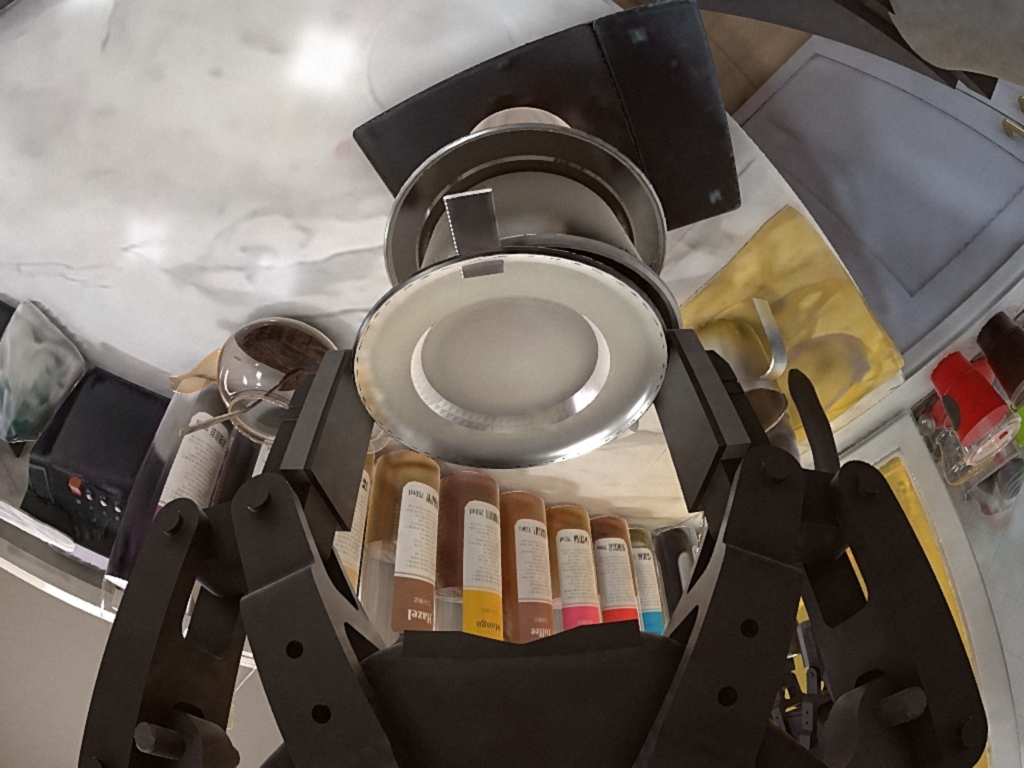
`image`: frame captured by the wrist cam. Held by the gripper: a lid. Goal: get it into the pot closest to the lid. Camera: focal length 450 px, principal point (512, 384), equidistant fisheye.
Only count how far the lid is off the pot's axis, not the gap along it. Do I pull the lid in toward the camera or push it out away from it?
Push it out away from the camera, 5.9 mm.
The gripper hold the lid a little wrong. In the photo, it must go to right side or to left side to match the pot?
Right side
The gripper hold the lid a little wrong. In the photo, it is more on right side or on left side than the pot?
Left side
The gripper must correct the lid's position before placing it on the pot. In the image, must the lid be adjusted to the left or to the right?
To the right
